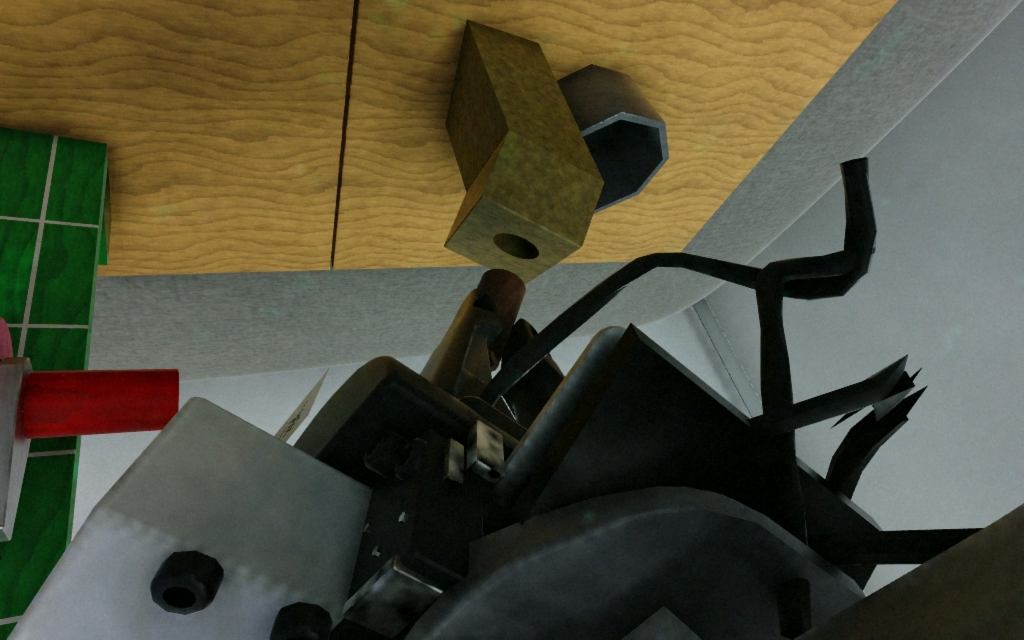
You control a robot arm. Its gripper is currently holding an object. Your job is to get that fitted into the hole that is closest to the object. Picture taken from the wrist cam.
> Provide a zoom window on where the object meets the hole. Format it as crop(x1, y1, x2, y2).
crop(460, 170, 620, 330)
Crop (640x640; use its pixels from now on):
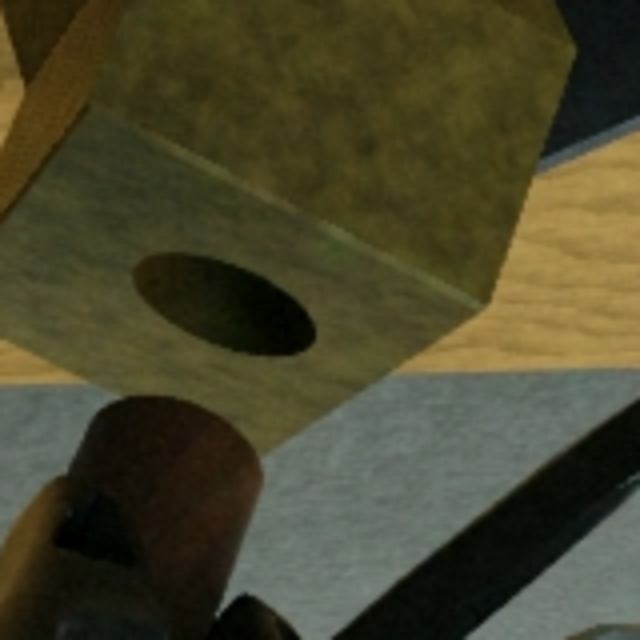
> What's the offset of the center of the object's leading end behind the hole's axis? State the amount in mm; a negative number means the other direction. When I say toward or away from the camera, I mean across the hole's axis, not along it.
-5
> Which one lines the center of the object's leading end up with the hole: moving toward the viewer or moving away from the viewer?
Away
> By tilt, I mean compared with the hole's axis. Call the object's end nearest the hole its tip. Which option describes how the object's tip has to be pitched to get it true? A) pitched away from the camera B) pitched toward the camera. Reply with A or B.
B
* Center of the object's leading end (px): (175, 461)
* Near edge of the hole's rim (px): (239, 266)
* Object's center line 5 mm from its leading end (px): (156, 505)
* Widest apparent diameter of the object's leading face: 187 px
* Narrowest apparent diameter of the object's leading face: 122 px
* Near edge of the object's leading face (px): (198, 402)
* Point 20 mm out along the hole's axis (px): (143, 515)
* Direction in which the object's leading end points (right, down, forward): [0.28, -0.74, 0.61]
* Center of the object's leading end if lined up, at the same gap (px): (158, 478)
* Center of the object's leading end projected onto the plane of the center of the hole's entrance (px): (242, 284)
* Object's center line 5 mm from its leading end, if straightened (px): (153, 516)
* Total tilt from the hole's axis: 20 degrees
